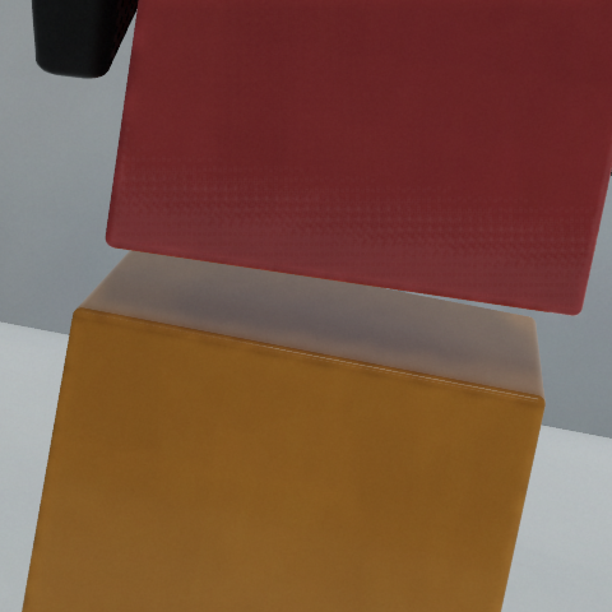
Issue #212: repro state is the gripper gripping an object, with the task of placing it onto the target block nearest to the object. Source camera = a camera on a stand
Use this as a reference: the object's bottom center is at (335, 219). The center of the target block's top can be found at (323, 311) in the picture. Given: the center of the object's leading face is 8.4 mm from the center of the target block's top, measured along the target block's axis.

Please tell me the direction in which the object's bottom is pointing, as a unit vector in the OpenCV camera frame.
[-0.15, 0.93, 0.33]
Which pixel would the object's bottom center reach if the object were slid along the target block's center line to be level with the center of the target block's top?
(318, 310)
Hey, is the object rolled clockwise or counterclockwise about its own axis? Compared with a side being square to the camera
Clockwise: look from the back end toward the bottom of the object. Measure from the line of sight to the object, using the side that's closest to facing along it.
Counterclockwise
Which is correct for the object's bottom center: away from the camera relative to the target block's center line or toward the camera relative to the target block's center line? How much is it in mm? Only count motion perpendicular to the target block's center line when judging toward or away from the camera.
Away, 0.4 mm
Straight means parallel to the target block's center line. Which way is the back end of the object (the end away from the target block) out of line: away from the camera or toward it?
Toward it
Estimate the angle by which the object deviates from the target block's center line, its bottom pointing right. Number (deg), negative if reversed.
0.7
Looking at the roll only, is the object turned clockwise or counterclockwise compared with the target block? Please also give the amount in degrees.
Counterclockwise, 6.6°
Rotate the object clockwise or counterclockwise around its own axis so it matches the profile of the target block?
Clockwise
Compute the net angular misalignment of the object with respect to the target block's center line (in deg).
7.1°
